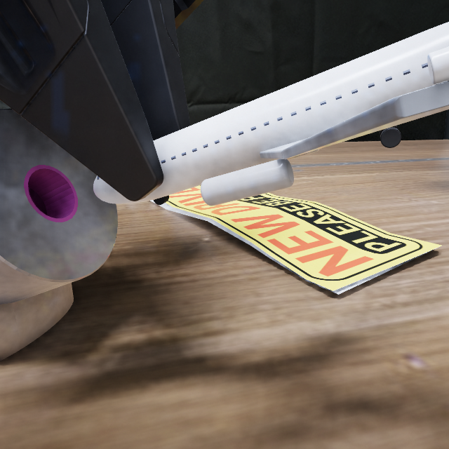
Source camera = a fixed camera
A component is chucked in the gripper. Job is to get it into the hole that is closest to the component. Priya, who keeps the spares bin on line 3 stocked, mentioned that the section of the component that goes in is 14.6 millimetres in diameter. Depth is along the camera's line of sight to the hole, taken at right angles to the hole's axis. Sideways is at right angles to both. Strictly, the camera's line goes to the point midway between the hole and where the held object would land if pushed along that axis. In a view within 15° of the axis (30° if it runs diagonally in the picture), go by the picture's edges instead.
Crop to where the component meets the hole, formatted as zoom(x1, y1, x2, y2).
zoom(0, 40, 270, 310)
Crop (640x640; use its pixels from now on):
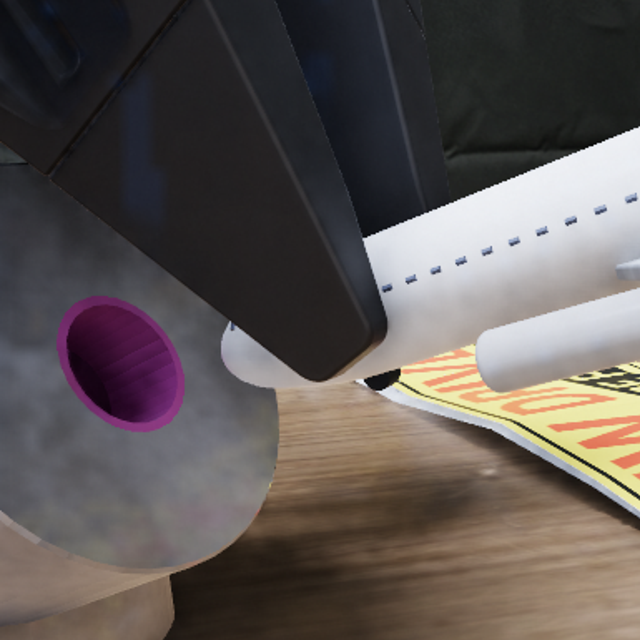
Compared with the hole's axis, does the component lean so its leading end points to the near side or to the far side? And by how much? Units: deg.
2 deg to the far side
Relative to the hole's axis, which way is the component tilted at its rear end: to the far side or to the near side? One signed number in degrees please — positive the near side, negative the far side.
2
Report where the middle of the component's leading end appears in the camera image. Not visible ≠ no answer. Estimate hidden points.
(230, 358)
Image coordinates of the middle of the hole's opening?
(125, 363)
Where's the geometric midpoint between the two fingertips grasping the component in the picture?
(398, 341)
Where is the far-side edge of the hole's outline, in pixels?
(166, 344)
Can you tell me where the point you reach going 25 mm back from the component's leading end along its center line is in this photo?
(383, 306)
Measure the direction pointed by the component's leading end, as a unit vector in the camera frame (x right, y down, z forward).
[-0.88, 0.21, 0.43]
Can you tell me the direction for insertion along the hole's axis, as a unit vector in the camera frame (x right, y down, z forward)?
[-0.86, 0.31, 0.41]
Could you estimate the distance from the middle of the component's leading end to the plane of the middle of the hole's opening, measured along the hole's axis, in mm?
18.7
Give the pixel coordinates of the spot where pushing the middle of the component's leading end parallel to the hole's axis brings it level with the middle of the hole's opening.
(135, 404)
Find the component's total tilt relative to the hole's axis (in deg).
6
